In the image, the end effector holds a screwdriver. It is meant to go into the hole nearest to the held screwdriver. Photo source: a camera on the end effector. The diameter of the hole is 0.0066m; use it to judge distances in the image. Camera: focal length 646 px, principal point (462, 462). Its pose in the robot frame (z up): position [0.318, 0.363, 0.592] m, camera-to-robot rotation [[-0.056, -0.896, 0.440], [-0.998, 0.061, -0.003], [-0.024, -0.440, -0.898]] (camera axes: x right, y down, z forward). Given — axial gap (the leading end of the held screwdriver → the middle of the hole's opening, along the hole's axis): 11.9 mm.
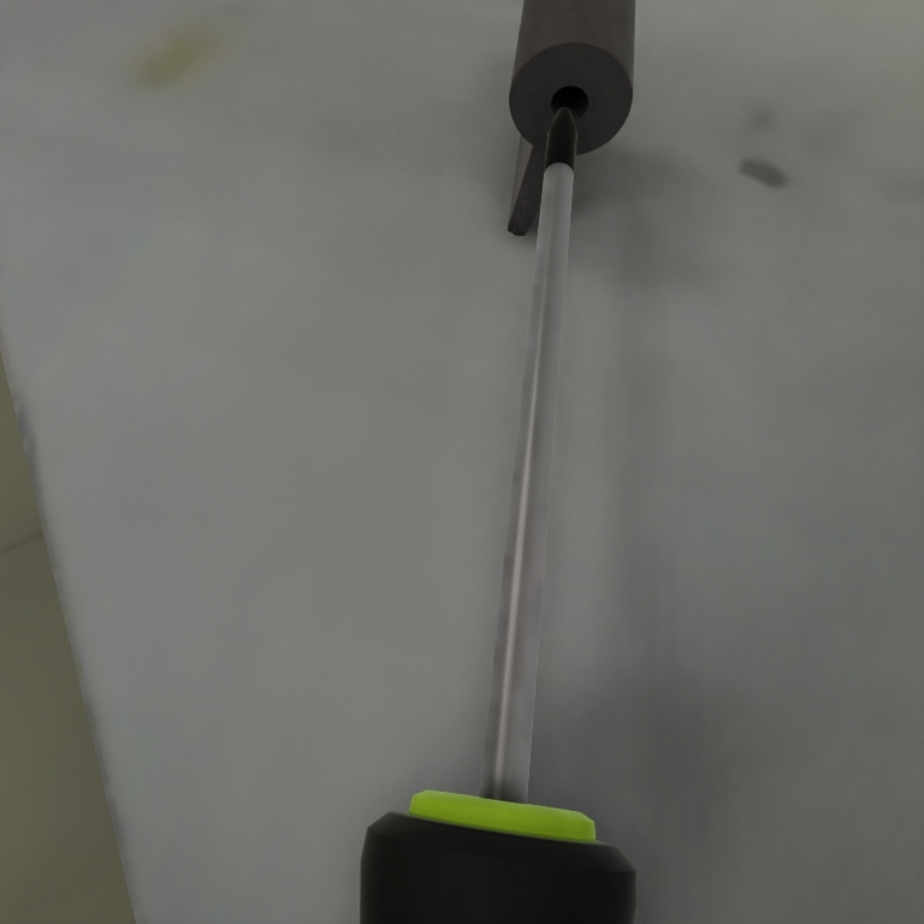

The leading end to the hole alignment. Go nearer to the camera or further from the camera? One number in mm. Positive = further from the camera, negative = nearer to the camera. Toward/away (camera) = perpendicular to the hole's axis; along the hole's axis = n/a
7.1
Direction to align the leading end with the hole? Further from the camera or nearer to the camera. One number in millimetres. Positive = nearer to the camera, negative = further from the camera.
-7.1
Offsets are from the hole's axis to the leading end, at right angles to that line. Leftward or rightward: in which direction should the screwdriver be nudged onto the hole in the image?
Rightward
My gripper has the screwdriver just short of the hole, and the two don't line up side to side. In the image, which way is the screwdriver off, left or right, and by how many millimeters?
Left, 0.7 mm
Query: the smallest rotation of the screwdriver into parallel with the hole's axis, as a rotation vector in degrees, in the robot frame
[0, -1, 0]
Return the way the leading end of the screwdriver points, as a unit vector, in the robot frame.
[0.98, -0.18, -0.01]
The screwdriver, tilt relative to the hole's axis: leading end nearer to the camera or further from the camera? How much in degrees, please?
1° further
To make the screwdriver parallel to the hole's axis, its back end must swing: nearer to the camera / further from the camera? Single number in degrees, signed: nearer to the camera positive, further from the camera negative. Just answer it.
-1
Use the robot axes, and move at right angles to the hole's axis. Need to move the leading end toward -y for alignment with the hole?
Yes
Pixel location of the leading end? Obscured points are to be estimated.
(564, 110)
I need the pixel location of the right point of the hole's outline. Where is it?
(588, 104)
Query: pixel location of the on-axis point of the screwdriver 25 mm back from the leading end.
(554, 224)
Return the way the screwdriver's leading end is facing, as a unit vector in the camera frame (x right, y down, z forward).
[0.13, -0.89, 0.44]
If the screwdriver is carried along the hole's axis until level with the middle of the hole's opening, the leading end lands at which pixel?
(569, 63)
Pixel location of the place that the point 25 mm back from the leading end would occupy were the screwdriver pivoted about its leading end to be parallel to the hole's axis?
(553, 225)
